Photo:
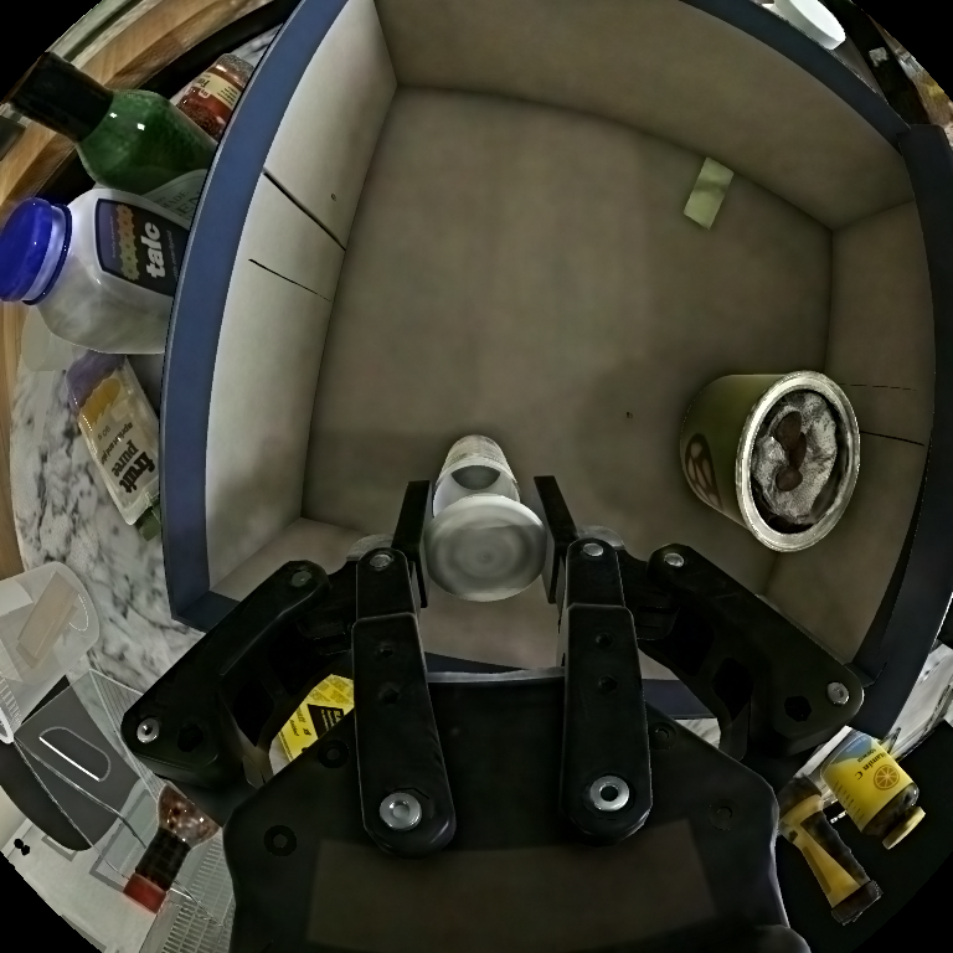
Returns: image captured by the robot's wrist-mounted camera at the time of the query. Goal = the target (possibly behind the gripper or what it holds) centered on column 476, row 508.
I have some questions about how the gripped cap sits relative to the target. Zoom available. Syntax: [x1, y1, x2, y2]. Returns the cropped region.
[400, 410, 580, 590]
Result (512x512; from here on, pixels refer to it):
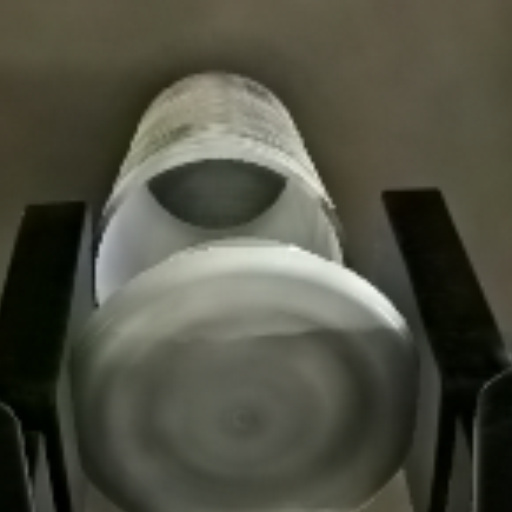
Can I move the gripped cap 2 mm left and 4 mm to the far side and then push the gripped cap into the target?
No. That move goes the wrong way. Swing the gripped cap's tail end 15 degrees to the near side, pivoting on its leading end. Move the gripped cap 2 mm left and 4 mm to the near side. Then push it straight in.
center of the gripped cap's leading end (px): (240, 354)
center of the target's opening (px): (219, 281)
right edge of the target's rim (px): (345, 275)
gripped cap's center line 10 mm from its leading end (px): (244, 413)
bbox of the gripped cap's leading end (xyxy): [107, 238, 372, 455]
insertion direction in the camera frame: [-0.01, -0.21, 0.98]
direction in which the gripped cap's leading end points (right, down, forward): [-0.03, -0.46, 0.89]
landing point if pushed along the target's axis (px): (237, 318)
